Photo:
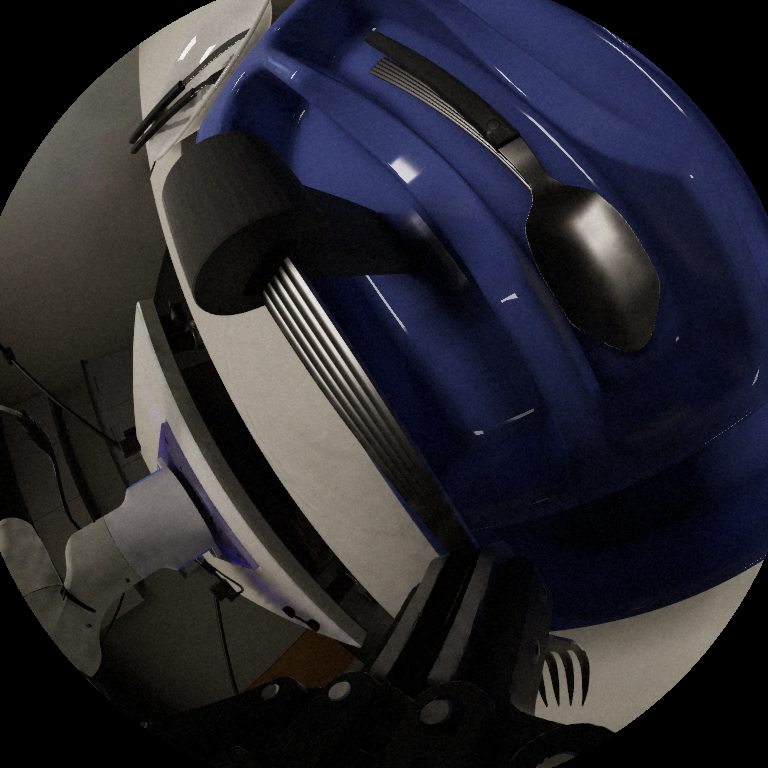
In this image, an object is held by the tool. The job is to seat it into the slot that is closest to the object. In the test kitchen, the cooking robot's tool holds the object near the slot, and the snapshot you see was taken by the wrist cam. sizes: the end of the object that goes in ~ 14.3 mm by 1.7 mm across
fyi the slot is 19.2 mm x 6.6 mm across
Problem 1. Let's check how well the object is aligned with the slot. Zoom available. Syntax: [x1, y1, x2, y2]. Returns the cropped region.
[160, 200, 460, 500]
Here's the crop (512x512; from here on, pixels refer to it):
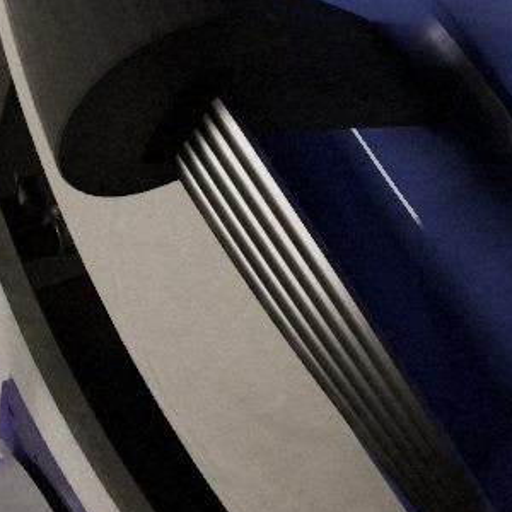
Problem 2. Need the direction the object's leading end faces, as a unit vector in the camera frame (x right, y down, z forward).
[-0.57, -0.82, -0.01]
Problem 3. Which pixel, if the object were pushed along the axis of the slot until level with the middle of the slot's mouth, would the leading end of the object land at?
(186, 118)
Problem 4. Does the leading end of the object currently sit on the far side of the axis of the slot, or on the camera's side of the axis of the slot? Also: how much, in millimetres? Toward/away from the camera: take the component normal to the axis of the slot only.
far side, 0.7 mm
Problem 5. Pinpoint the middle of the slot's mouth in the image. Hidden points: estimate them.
(181, 118)
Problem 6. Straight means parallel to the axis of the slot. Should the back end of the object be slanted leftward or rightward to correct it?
It should be slanted leftward.
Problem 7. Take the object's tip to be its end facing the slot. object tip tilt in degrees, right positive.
-3
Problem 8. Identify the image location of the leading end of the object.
(191, 127)
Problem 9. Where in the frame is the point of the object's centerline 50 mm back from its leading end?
(410, 445)
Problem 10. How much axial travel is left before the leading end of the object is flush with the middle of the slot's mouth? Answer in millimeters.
1.7 mm
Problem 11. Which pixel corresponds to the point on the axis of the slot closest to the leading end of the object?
(186, 127)
